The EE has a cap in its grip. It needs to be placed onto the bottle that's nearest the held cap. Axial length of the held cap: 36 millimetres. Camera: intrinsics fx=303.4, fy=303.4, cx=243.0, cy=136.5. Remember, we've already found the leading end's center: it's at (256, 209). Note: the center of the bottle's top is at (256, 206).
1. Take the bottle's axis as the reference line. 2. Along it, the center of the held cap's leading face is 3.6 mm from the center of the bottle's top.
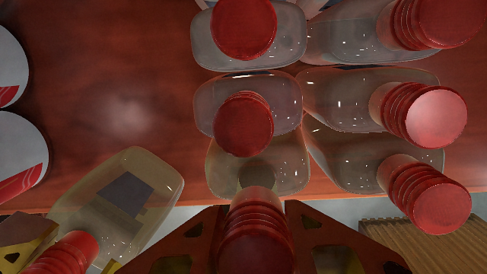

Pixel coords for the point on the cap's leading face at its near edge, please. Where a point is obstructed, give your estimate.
(256, 185)

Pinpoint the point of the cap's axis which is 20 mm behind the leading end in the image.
(255, 236)

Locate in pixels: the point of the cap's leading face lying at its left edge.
(229, 209)

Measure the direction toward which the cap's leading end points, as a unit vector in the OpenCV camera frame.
[0.05, -0.20, 0.98]

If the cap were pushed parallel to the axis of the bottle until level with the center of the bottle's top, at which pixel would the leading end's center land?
(256, 205)

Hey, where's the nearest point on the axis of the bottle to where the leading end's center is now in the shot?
(256, 210)

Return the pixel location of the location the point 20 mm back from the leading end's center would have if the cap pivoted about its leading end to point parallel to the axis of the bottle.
(255, 238)

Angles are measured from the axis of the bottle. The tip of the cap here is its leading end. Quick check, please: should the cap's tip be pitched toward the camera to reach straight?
Yes

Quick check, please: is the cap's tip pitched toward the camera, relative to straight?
No
